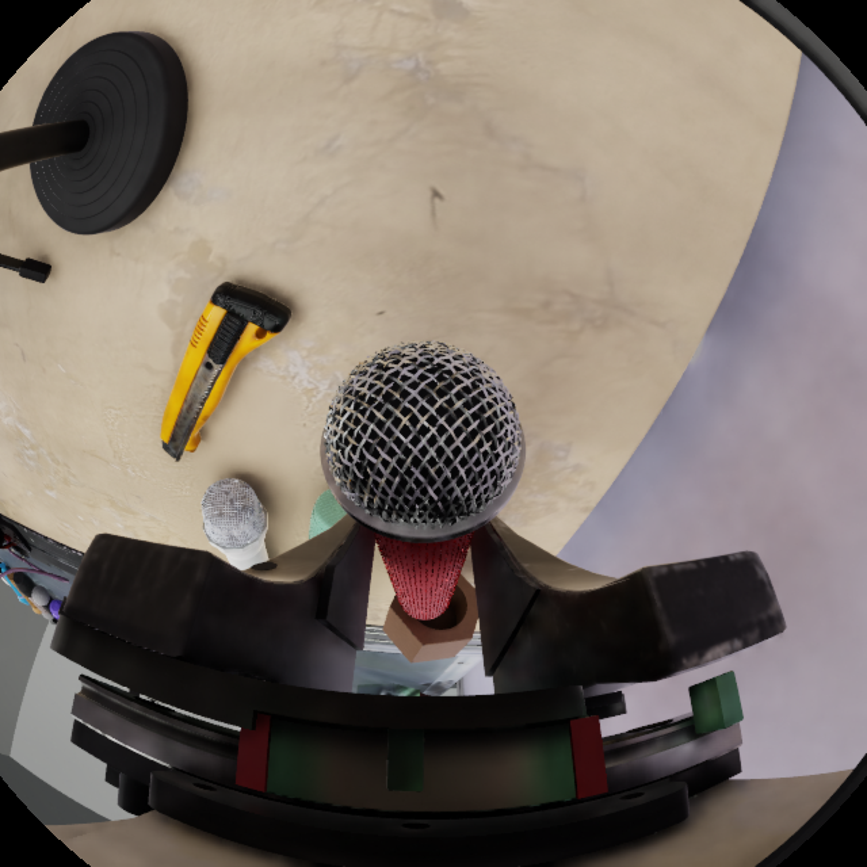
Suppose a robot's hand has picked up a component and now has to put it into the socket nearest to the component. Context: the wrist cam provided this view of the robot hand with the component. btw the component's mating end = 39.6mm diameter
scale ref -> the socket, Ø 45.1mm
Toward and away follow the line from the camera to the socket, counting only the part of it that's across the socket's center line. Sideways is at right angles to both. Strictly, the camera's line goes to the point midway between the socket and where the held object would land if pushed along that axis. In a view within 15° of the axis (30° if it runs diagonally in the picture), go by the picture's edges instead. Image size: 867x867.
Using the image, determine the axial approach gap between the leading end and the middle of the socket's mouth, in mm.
6 mm
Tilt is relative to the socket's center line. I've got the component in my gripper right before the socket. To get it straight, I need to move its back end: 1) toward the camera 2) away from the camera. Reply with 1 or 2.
2
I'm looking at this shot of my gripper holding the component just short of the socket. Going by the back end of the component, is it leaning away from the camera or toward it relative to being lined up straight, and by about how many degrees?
Toward the camera, 18.2°
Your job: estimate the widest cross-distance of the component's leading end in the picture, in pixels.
51 px
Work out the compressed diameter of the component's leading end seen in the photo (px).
48 px
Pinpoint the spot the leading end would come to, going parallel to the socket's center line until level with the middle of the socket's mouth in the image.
(423, 598)
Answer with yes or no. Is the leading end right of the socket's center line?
no
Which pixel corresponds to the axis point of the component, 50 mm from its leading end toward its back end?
(424, 581)
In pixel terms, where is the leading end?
(424, 595)
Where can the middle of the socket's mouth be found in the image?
(438, 602)
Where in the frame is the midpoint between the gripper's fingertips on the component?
(423, 499)
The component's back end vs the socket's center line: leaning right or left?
left
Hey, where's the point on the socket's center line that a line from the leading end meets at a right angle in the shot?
(440, 599)
